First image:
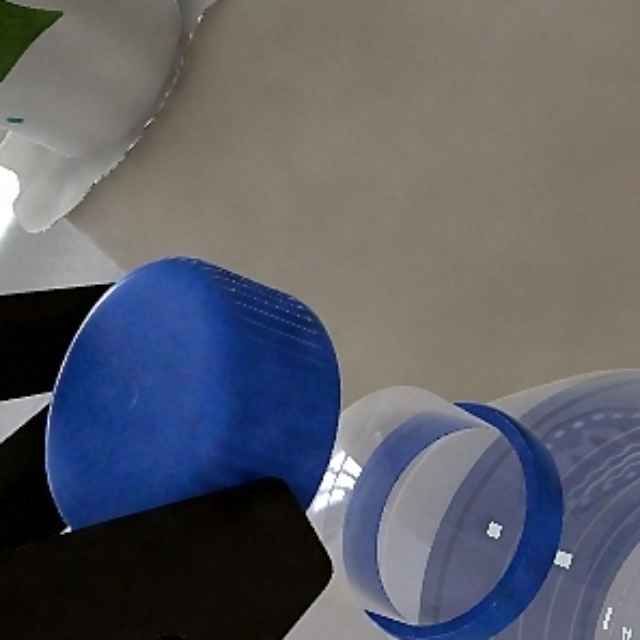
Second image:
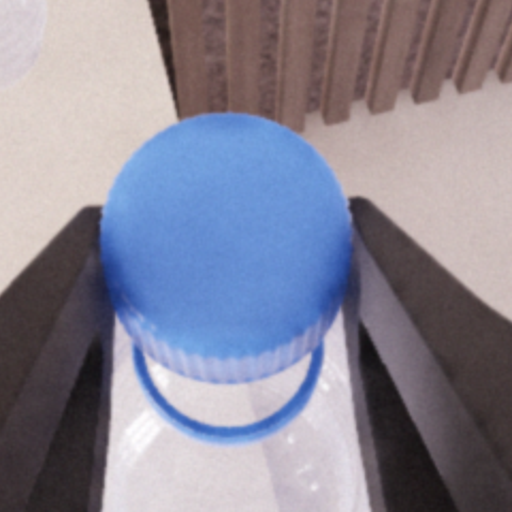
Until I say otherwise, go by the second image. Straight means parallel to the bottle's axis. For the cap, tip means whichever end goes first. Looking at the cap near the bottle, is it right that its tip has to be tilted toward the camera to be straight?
Yes
